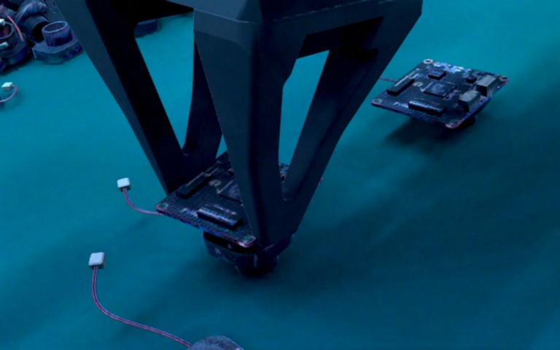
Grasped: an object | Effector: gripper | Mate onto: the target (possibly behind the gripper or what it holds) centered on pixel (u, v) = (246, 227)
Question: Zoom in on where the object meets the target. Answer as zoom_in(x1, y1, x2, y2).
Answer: zoom_in(60, 50, 350, 340)
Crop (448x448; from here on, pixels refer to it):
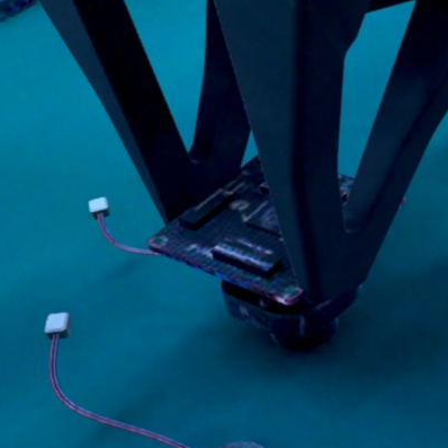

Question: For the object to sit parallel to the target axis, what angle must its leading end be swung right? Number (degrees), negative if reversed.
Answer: 2.0

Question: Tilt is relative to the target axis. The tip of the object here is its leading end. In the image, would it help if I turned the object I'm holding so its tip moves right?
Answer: Yes

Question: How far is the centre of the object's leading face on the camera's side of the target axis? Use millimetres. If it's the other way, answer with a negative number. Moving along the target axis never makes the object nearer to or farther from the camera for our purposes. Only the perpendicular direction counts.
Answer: 0
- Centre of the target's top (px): [288, 273]
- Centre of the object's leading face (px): [277, 226]
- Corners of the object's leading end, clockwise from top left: [145, 250], [265, 157], [408, 202], [292, 309]
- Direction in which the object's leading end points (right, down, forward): [0.12, 0.82, 0.56]
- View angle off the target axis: 54.3°
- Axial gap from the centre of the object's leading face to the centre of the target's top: 12 mm
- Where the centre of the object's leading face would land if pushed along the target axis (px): [288, 274]
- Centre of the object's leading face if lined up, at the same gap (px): [278, 225]
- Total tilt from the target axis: 2.5°
